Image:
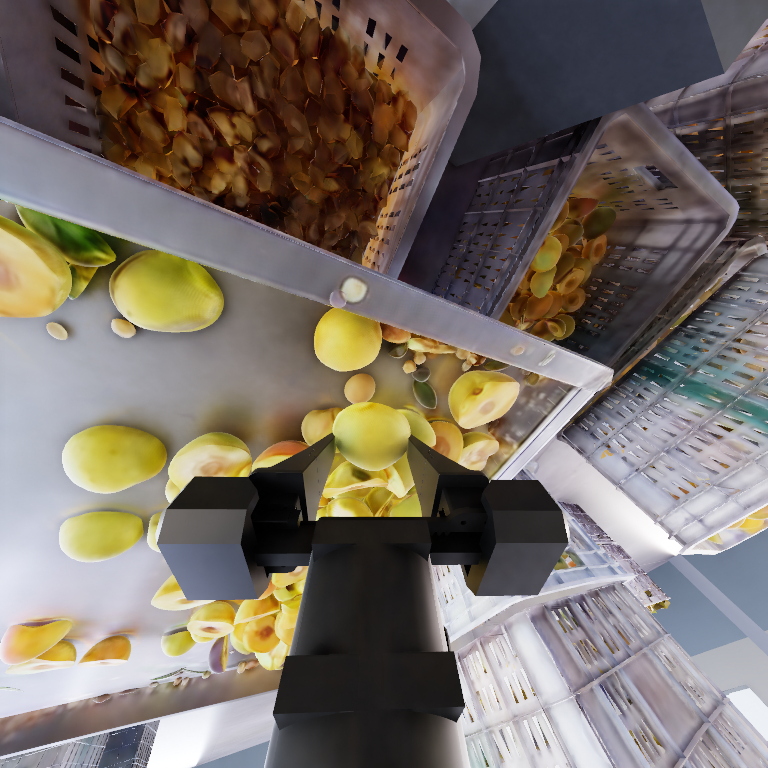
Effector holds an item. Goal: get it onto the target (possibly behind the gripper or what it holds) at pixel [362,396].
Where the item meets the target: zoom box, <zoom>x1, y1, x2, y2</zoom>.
<zoom>320, 390, 440, 510</zoom>
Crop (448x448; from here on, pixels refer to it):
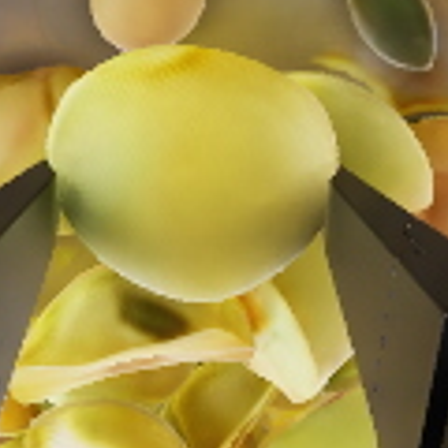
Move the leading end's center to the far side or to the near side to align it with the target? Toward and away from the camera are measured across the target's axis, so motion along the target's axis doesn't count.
Near side
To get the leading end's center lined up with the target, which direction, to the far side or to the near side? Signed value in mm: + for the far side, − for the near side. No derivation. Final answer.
-6.8
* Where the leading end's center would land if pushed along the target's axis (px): (160, 44)
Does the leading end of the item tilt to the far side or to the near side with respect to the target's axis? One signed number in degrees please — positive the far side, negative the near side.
+10
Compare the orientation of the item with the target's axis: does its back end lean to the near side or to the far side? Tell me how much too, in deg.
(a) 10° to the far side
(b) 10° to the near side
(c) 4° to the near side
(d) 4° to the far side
b
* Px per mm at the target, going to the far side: 3.1
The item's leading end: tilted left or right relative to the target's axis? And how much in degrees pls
10° right
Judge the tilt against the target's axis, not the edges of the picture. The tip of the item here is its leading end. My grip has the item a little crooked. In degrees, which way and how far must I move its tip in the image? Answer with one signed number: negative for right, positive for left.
10°
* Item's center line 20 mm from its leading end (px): (190, 216)
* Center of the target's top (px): (157, 23)
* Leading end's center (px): (191, 156)
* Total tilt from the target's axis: 14°
